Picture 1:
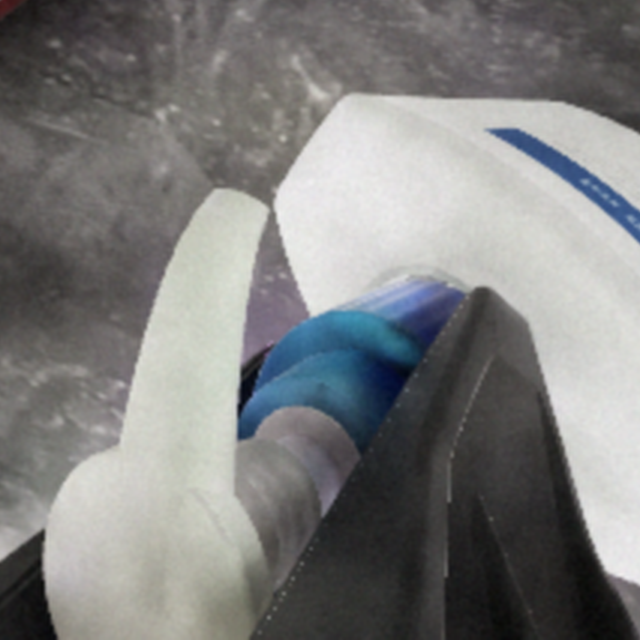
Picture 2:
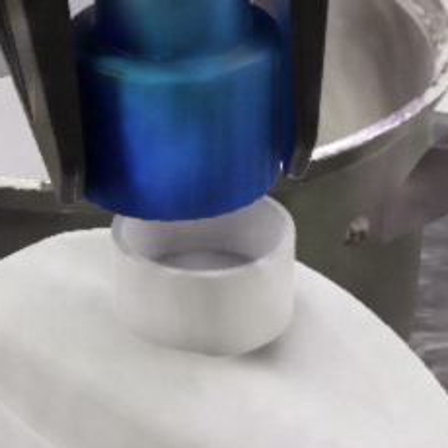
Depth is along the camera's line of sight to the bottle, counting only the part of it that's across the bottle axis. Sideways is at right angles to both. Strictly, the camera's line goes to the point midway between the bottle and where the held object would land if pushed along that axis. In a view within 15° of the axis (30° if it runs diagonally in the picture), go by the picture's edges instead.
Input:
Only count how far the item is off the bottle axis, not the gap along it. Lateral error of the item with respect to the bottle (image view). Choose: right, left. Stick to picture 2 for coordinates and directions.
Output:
Left
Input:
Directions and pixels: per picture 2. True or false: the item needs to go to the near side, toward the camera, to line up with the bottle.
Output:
True
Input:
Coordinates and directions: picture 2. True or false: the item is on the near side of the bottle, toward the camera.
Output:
False
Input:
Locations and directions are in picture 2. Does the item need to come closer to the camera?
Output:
Yes.
